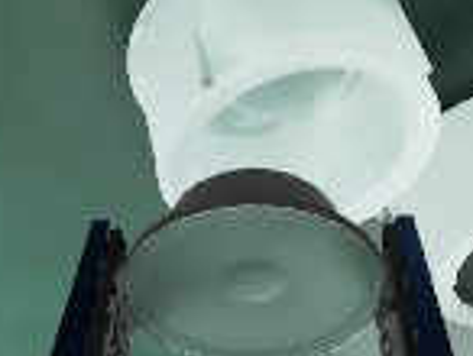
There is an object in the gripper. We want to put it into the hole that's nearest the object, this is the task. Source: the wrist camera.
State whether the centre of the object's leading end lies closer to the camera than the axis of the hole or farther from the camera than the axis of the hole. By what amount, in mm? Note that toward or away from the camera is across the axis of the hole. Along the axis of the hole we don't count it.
0 mm
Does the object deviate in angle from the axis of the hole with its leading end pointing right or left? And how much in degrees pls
11° right
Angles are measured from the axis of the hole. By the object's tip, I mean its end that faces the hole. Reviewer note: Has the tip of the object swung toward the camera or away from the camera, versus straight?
The tip has swung 6° away from the camera.
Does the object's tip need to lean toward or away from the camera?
It needs to lean toward the camera.
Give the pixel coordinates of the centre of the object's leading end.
[253, 219]
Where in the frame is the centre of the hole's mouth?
[303, 157]
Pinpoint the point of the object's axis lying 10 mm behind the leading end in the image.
[253, 256]
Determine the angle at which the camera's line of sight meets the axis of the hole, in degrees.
50
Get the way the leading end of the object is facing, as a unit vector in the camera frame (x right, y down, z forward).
[0.05, -0.68, 0.74]
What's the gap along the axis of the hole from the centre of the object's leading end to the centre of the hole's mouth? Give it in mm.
12 mm
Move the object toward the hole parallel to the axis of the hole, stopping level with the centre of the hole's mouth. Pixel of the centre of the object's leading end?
[242, 176]
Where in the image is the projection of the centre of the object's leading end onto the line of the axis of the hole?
[317, 199]
